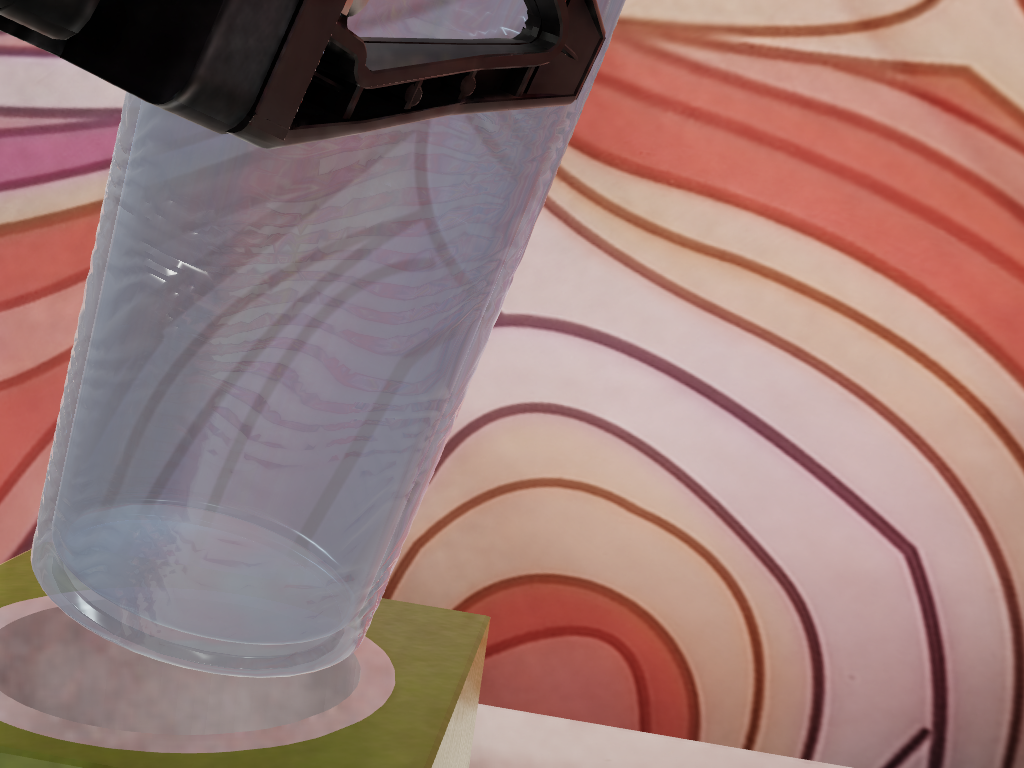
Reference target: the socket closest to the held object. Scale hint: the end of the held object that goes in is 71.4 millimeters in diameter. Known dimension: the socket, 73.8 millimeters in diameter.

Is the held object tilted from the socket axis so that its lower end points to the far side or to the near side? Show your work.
If it were straight, the held object would be seen about 72° from end-on
It's seen about 64° from end-on
Its tail end leans 72 - 64 = 8° to the near side, so its lower end points to the far side
Final answer: Far side
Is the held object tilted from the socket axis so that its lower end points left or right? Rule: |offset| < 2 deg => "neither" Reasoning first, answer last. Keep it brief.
Lower end at x=204, y=590
50 mm back along its center line: x=274, y=360
If it were straight, that would be at x=232, y=345
The difference has a component of 43.1 px right
At about 5.25 px/mm, that's 43.1 / 5.25 = 8.2 mm
Its tail end leans asin(8.2 / 50) = 9° that way, so its lower end points left
Final answer: Left
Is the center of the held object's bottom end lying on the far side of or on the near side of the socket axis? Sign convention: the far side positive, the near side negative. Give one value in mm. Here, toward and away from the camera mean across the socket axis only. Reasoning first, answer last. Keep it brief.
Lower end at x=204, y=590, socket at x=178, y=656
Gap along the axis ≈ 14.0 mm
Pushed straight in, it lands at x=196, y=656
Its miss has a component of 0.6 px to the far side
Scale that way ≈ 1.81 px/mm
Offset = 0.6 / 1.81 = 0.3 mm
Final answer: +0.3
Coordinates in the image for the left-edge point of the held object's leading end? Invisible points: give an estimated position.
x=32, y=553
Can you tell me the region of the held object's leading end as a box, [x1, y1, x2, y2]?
[29, 515, 364, 682]
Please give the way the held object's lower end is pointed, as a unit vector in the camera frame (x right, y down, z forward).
[-0.32, 0.92, 0.21]
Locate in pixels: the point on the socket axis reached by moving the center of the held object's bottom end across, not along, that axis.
x=185, y=589
